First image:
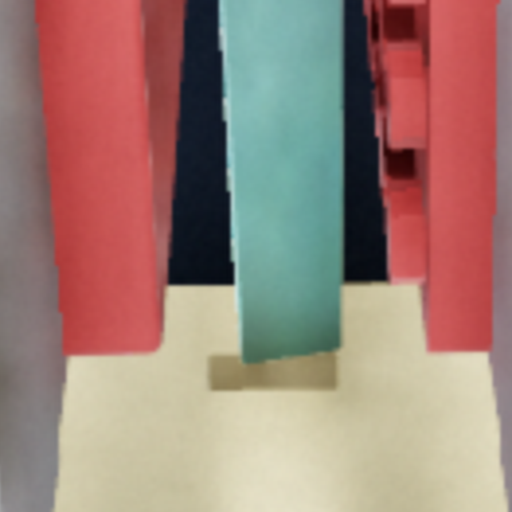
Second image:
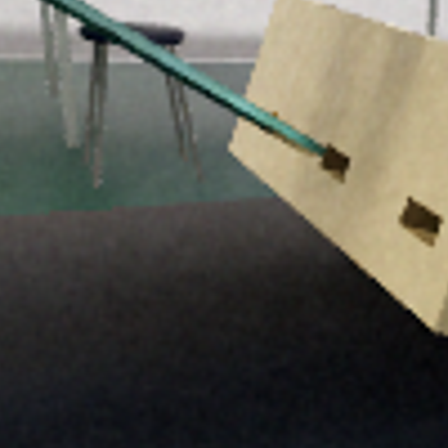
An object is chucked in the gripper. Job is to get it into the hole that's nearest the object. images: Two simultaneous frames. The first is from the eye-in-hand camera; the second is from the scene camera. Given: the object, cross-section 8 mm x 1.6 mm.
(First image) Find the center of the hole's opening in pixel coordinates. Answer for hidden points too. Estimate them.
(272,371)
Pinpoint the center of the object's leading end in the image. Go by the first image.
(290,349)
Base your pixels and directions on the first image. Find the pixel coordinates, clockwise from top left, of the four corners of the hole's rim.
(207,354), (337,353), (338,389), (204,390)
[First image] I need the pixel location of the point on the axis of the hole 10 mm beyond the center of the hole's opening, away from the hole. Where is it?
(268,269)
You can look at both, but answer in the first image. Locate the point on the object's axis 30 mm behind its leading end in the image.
(283,95)
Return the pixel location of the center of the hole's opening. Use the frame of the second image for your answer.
(334,162)
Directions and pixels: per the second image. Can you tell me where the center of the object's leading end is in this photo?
(315,151)
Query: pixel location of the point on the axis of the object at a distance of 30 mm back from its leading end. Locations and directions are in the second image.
(123,37)
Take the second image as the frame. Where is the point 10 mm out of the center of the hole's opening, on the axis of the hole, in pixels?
(270,145)
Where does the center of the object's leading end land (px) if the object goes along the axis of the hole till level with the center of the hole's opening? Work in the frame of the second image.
(332,156)
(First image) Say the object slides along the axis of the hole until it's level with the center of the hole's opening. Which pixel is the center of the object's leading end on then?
(291,377)
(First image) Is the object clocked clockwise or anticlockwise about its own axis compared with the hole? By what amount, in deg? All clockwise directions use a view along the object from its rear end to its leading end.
anticlockwise, 10 deg
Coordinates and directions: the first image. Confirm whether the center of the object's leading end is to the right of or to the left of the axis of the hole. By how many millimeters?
right, 1.5 mm
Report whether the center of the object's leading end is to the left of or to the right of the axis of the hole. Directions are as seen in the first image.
right
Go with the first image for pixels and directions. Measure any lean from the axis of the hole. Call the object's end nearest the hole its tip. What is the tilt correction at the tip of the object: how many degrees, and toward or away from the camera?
15° toward the camera
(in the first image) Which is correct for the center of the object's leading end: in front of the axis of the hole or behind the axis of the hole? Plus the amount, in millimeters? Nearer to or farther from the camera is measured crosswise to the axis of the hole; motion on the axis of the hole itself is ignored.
in front, 0.8 mm
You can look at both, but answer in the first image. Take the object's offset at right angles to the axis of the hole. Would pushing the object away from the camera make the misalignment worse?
No
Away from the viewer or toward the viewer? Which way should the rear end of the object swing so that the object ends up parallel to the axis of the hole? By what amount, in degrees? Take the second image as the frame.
away, 1 deg
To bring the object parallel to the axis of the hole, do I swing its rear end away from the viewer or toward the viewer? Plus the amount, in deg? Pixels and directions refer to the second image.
away, 1 deg
